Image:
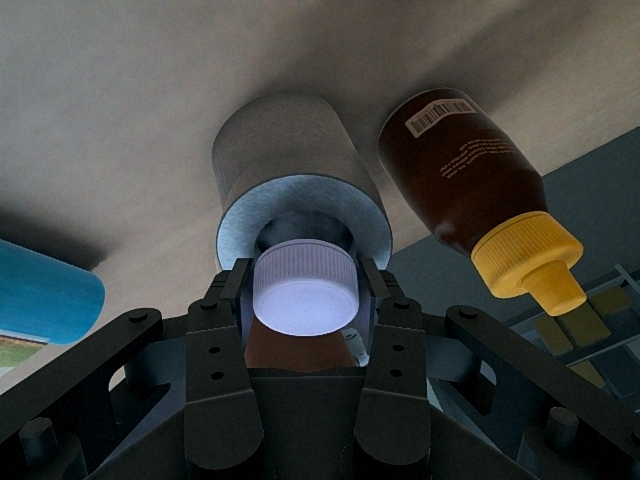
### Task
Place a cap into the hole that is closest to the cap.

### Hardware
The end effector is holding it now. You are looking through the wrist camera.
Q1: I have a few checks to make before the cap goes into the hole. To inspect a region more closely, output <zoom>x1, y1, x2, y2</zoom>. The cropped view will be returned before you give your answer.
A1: <zoom>210, 150, 410, 350</zoom>
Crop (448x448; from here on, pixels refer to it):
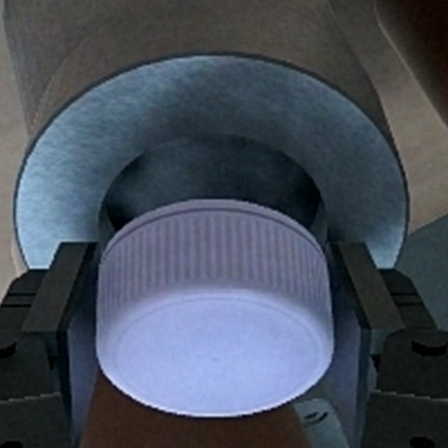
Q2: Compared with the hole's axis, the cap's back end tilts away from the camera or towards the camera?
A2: away
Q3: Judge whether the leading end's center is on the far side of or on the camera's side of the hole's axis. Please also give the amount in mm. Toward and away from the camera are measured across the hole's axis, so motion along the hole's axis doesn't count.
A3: 5 mm to the far side
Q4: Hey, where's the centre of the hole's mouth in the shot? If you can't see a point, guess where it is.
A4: (213, 231)
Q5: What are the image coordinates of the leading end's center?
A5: (213, 272)
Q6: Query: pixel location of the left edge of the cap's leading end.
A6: (100, 273)
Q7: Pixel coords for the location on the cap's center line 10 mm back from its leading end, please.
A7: (213, 316)
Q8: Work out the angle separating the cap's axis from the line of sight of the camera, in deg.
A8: 51
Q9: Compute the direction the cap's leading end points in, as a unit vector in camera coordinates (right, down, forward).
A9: [-0.03, -0.73, 0.69]
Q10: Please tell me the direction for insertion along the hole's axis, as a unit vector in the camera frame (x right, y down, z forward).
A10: [-0.04, -0.58, 0.81]
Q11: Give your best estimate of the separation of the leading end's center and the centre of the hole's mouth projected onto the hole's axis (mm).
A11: 6
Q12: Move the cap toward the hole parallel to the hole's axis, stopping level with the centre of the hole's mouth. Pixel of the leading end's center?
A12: (213, 250)
